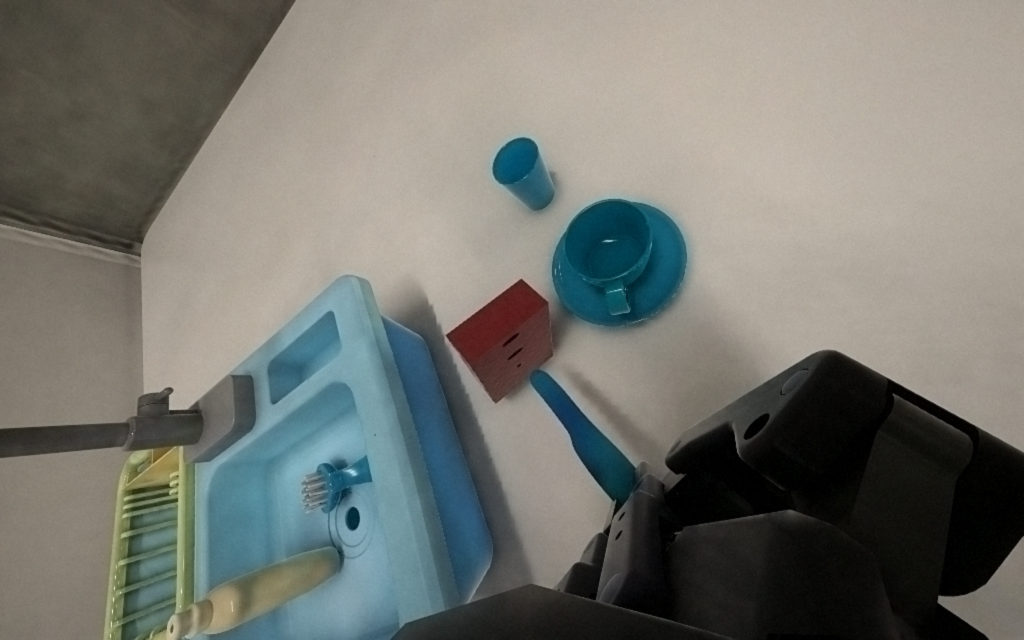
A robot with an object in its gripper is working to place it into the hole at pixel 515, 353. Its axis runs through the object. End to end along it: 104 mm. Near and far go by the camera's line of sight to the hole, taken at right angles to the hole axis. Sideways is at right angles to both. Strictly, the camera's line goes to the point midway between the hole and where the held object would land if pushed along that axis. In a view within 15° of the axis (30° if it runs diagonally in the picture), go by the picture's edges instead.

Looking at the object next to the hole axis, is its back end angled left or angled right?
Left
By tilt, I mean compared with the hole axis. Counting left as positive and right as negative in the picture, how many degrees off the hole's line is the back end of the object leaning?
2°
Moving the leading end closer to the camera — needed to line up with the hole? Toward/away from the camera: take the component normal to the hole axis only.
No
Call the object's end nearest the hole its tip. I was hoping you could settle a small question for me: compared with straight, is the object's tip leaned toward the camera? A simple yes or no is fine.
No
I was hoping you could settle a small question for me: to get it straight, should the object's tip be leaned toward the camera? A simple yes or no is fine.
Yes
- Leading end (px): [533, 372]
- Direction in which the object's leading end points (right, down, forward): [-0.45, -0.47, 0.76]
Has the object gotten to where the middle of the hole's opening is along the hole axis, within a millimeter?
No
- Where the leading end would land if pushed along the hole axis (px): [511, 348]
